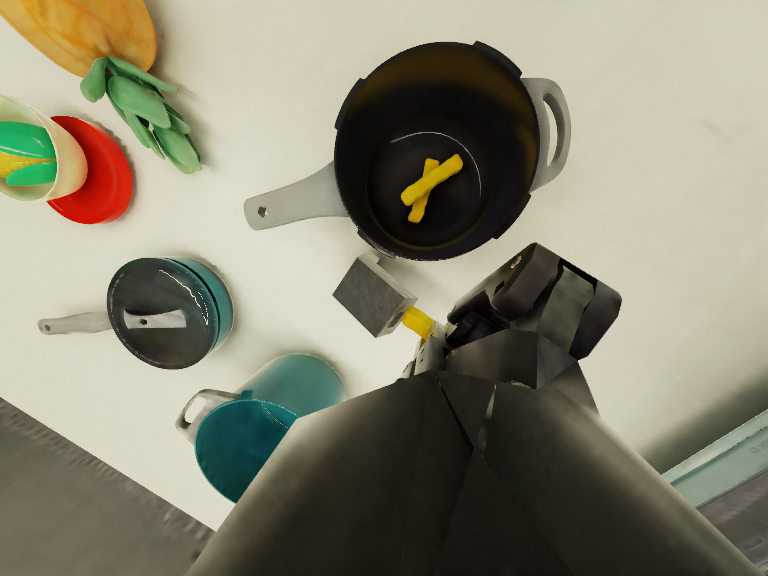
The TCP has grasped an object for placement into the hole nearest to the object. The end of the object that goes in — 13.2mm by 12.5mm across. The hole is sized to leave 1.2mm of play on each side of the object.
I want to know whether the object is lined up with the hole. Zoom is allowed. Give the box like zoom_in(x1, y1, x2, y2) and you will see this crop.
zoom_in(350, 270, 450, 370)
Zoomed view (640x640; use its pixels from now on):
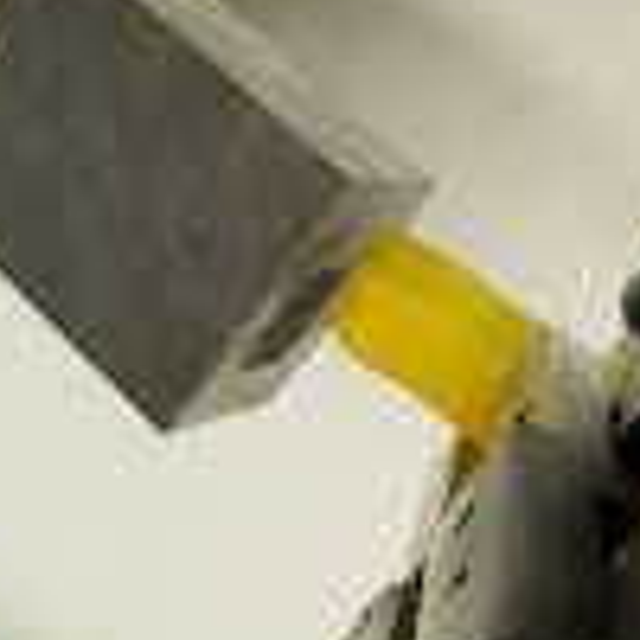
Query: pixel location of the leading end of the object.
(353, 267)
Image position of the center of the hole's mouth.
(294, 318)
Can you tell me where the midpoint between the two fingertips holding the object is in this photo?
(563, 445)
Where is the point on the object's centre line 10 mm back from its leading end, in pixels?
(426, 323)
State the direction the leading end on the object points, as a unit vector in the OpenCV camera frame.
[-0.76, -0.59, 0.27]
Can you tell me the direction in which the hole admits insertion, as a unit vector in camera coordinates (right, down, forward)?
[-0.70, -0.61, 0.36]
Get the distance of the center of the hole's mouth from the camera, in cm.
18.2 cm
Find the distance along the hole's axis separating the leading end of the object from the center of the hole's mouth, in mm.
2.5
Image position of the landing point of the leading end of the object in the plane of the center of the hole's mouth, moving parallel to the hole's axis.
(337, 252)
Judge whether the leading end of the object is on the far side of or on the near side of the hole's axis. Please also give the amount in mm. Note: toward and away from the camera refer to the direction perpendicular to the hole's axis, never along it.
Can't tell exactly from this view: probably between 12.0 mm to the near side and 1.0 mm to the far side. I'd look again from closer, or from another side.
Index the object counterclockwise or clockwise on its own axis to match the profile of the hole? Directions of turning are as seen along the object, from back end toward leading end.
clockwise
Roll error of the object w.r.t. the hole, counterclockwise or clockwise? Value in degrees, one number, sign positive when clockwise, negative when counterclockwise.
-24
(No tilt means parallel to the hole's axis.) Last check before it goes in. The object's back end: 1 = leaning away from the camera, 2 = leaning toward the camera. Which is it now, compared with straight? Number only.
1
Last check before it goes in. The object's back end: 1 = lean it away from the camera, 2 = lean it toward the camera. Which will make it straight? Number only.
2
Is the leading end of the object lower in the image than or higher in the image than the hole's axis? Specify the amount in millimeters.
8.7 mm higher
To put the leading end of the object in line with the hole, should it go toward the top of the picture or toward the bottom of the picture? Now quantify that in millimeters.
8.7 mm down
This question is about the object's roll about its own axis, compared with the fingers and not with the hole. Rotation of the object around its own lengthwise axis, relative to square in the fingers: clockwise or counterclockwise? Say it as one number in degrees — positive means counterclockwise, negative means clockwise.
24
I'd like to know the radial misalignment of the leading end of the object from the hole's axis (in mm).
10.2
